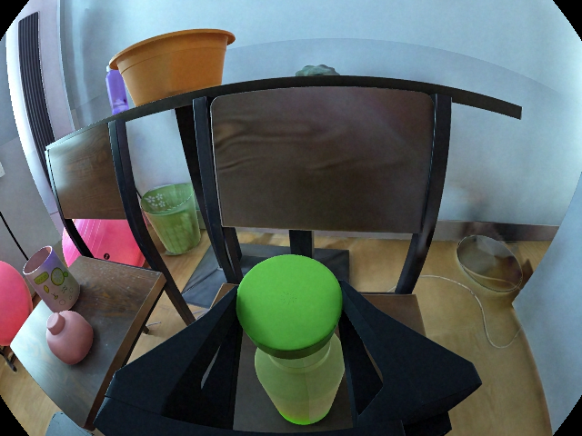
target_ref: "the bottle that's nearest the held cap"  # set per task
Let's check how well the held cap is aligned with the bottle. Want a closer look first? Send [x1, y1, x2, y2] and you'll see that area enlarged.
[240, 280, 380, 420]
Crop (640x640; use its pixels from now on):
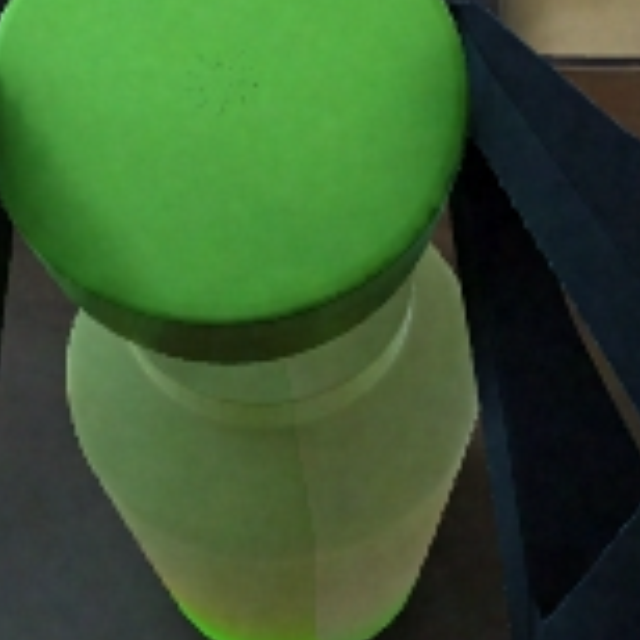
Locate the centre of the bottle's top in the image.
[263, 267]
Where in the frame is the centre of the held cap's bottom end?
[231, 160]
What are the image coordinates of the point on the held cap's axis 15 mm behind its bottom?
[225, 108]
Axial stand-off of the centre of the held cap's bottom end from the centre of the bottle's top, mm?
31.9 mm
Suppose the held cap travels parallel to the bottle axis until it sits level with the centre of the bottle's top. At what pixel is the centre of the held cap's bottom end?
[247, 281]
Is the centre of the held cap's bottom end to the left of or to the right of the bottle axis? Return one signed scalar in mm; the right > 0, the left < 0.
-2.5
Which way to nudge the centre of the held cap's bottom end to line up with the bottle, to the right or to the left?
right
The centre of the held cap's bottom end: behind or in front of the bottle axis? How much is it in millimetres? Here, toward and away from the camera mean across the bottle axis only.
in front, 2.0 mm
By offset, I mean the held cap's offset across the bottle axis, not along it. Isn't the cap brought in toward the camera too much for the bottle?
Yes
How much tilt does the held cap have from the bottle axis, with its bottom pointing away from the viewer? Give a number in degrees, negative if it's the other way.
+11.8
